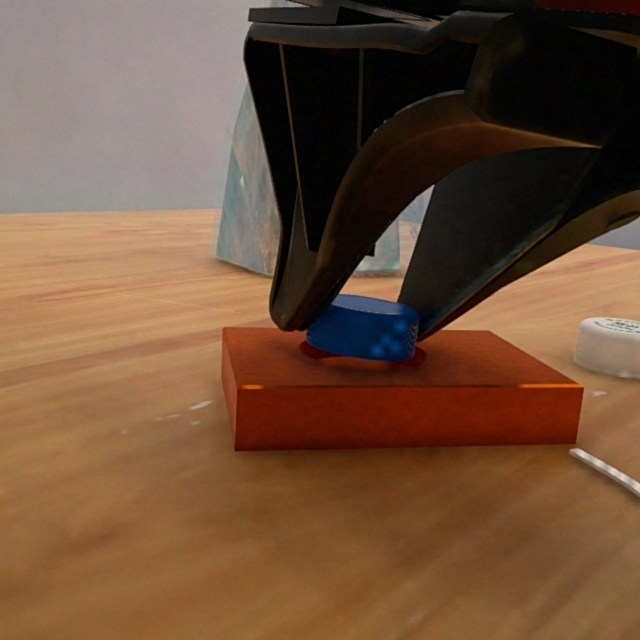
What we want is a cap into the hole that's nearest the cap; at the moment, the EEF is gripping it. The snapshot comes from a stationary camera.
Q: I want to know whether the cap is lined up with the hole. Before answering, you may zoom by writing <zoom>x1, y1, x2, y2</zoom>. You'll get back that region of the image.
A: <zoom>230, 210, 480, 460</zoom>
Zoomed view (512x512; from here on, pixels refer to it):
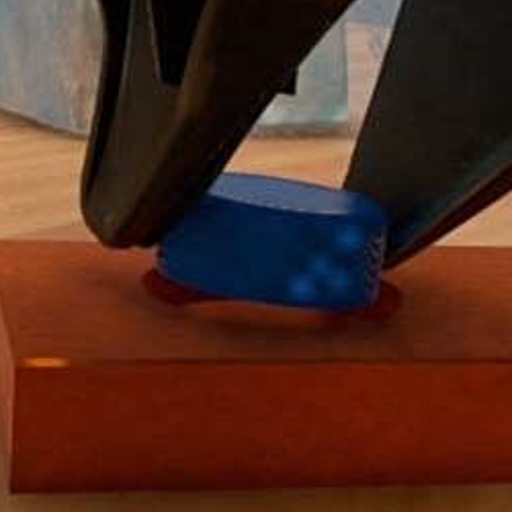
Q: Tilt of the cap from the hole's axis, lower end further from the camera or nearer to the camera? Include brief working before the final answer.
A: Lower end at (265, 278)
10 mm back along its center line: (276, 206)
If it were straight, that would be at (270, 206)
The difference has a component of 0.6 px further from the camera
At about 1.55 px/mm, that's 0.6 / 1.55 = 0.4 mm
Its tail end leans asin(0.4 / 10) = 2° that way, so its lower end points nearer to the camera
Final answer: nearer
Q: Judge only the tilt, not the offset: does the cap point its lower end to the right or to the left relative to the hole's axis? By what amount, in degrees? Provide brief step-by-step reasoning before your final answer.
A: Lower end at (265, 278)
10 mm back along its center line: (276, 206)
If it were straight, that would be at (270, 206)
The difference has a component of 5.8 px to the right
At about 7.49 px/mm, that's 5.8 / 7.49 = 0.8 mm
Its tail end leans asin(0.8 / 10) = 5° that way, so its lower end points to the left
Final answer: left, 5 degrees
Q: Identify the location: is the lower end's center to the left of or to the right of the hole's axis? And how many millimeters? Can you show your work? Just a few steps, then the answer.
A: Lower end at (265, 278), hole at (272, 287)
Gap along the axis ≈ 2.1 mm
Pushed straight in, it lands at (264, 293)
Its miss has a component of 8.1 px to the left
Scale that way ≈ 7.33 px/mm
Offset = 8.1 / 7.33 = 1.1 mm
Final answer: left, 1.1 mm
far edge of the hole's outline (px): (274, 255)
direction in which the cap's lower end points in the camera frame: [-0.14, 0.97, 0.19]
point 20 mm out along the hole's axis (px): (283, 144)
